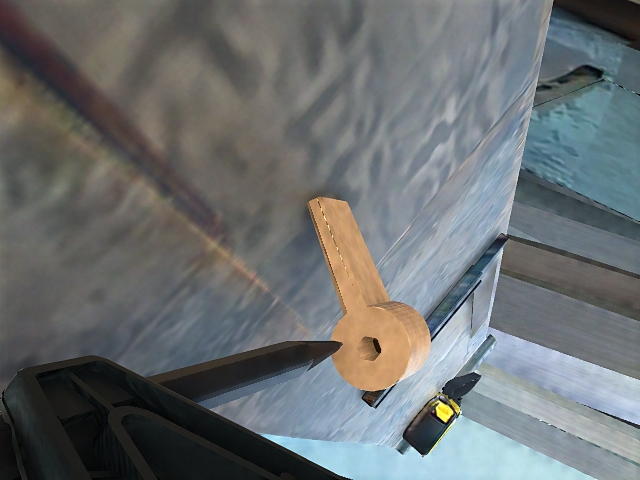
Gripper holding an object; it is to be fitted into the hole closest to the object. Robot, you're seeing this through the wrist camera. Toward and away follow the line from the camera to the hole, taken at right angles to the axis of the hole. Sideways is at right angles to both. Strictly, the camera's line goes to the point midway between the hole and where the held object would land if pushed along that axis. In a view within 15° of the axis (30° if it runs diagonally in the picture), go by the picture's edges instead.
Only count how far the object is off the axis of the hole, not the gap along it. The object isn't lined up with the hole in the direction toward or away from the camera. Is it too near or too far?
Too far
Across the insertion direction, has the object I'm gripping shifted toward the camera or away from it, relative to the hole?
It has shifted away from the camera.
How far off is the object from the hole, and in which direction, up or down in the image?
3 mm up
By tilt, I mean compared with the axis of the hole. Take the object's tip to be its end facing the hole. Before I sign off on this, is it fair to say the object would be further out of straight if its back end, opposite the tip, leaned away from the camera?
Yes
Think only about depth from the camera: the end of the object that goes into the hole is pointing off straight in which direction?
Toward the camera
